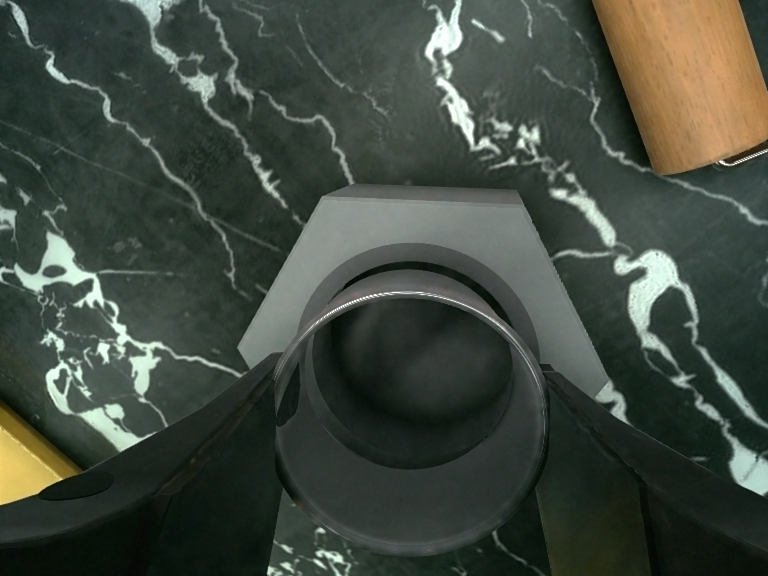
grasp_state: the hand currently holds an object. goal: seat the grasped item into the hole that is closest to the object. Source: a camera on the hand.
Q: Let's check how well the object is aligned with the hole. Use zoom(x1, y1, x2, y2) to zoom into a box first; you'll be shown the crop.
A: zoom(220, 160, 620, 560)
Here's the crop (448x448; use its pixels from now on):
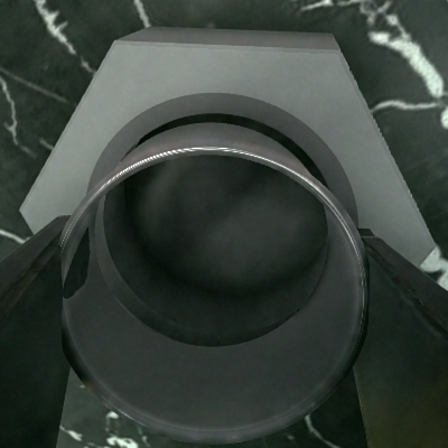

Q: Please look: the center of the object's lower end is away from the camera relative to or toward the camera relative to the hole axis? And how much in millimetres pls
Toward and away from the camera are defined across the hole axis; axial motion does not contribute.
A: 0 mm

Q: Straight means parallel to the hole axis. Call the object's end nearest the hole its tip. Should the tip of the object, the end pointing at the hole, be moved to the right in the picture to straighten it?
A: Yes

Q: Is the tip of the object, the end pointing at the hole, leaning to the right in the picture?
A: No

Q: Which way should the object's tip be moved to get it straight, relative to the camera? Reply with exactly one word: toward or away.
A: toward
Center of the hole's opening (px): [216, 228]
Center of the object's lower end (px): [210, 239]
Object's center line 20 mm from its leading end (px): [209, 271]
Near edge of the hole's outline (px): [252, 119]
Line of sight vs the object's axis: 19°
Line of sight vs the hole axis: 24°
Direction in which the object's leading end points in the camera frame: [0.05, -0.19, 0.98]
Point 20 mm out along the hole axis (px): [205, 262]
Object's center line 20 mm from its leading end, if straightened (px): [197, 276]
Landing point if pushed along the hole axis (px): [214, 226]
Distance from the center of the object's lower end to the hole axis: 1 mm
